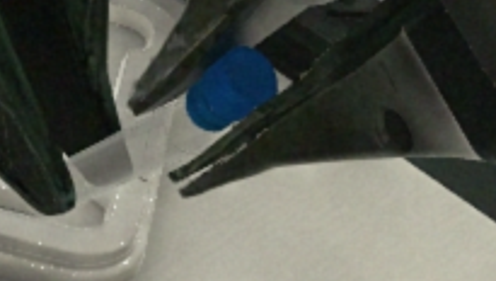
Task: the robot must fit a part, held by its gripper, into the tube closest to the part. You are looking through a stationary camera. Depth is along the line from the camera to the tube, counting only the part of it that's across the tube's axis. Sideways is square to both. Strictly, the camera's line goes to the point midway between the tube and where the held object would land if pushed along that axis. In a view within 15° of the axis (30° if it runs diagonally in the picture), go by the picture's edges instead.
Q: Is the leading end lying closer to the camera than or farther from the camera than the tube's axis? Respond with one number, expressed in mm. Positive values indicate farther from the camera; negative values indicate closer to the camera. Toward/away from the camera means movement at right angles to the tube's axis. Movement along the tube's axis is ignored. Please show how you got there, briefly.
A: Leading end at (204, 110), tube at (188, 126)
Gap along the axis ≈ 15.5 mm
Pushed straight in, it lands at (165, 129)
Its miss has a component of 21.8 px closer to the camera
Scale that way ≈ 3.82 px/mm
Offset = 21.8 / 3.82 = 5.7 mm
Answer: -5.7
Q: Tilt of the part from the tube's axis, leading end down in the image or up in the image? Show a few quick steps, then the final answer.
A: Leading end at (204, 110)
10 mm back along its center line: (232, 89)
If it were straight, that would be at (231, 96)
The difference has a component of 6.0 px up in the image
At about 5.08 px/mm, that's 6.0 / 5.08 = 1.2 mm
Its back end leans asin(1.2 / 10) = 7° that way, so its leading end points down in the image
Answer: Down
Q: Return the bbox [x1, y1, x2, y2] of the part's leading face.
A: [181, 85, 226, 134]
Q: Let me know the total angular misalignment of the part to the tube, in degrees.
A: 9°
